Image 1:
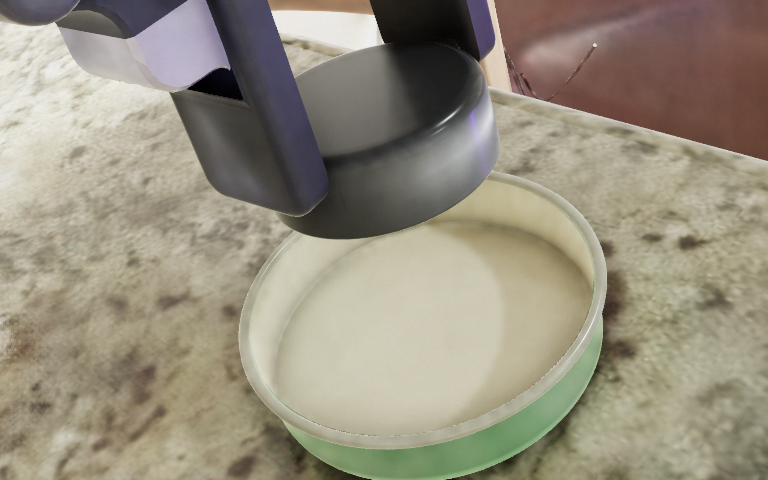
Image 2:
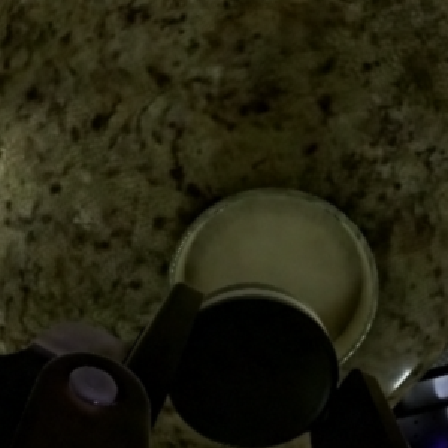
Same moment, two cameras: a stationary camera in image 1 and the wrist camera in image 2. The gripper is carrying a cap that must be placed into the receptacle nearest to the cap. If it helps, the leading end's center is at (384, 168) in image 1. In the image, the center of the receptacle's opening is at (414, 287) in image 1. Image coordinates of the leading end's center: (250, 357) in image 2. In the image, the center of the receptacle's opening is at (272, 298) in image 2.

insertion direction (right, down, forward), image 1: [0.25, 0.72, 0.65]
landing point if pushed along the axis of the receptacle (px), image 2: (257, 307)
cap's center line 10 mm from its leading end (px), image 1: (368, 118)
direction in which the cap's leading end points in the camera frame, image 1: [0.26, 0.78, 0.56]
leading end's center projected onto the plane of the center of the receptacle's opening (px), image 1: (428, 305)

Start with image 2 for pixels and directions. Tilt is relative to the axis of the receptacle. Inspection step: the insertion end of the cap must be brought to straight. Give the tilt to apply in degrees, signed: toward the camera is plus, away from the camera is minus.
2°

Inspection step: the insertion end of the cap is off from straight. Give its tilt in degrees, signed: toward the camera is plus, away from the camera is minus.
-2°

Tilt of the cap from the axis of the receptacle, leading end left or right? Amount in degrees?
left, 6°

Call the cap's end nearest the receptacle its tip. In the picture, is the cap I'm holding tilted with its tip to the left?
Yes
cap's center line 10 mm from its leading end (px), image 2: (252, 377)

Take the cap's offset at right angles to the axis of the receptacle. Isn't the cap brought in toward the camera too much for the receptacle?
No

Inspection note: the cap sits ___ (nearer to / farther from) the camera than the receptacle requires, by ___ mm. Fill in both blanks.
Farther from, 4 mm
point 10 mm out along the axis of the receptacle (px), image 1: (402, 251)
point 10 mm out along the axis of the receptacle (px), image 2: (272, 309)

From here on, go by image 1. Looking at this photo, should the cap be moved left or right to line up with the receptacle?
It should be moved left.

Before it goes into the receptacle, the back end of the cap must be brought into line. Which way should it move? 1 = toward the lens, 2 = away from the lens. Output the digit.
1

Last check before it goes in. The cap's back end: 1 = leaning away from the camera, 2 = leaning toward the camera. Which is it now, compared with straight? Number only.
1
